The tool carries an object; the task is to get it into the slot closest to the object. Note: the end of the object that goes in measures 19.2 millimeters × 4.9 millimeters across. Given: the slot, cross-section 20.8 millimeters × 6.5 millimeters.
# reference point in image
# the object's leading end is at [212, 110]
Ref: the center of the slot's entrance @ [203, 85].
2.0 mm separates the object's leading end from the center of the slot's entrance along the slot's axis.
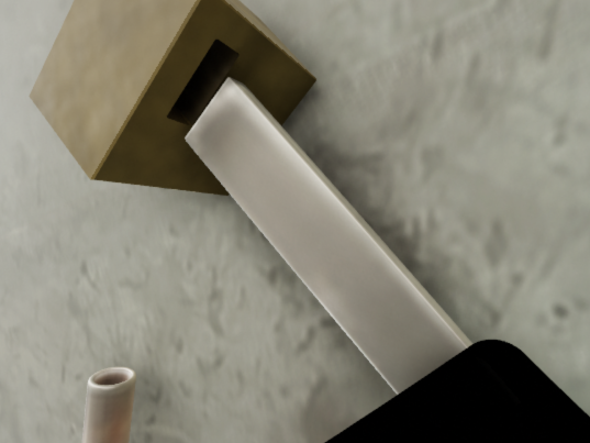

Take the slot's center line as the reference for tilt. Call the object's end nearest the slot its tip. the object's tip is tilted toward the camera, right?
yes
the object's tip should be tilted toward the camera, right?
no
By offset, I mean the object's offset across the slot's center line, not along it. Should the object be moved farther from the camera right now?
No
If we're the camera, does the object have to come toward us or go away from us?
toward us
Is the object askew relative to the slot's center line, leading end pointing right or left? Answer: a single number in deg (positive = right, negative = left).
0
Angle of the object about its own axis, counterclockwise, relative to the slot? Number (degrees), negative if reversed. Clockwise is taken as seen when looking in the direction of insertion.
1
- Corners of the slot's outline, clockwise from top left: [216, 38], [239, 54], [191, 126], [165, 117]
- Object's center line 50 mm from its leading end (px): [349, 269]
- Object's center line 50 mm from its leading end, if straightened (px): [346, 267]
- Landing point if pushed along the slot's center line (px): [207, 104]
